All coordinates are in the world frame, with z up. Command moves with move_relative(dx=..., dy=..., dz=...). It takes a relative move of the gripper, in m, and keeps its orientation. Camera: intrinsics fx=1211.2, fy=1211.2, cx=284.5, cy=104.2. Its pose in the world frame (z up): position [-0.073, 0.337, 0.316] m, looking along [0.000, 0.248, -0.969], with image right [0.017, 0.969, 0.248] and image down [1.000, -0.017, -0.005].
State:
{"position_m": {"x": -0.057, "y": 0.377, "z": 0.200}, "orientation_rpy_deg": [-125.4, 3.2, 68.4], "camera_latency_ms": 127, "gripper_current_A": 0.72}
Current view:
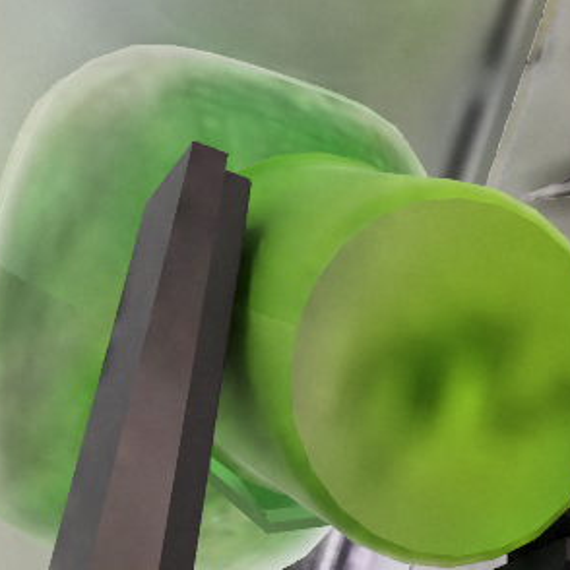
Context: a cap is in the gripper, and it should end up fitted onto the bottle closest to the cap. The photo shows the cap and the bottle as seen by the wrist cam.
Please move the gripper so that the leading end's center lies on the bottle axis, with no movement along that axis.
move_relative(dx=0.017, dy=0.005, dz=0.000)
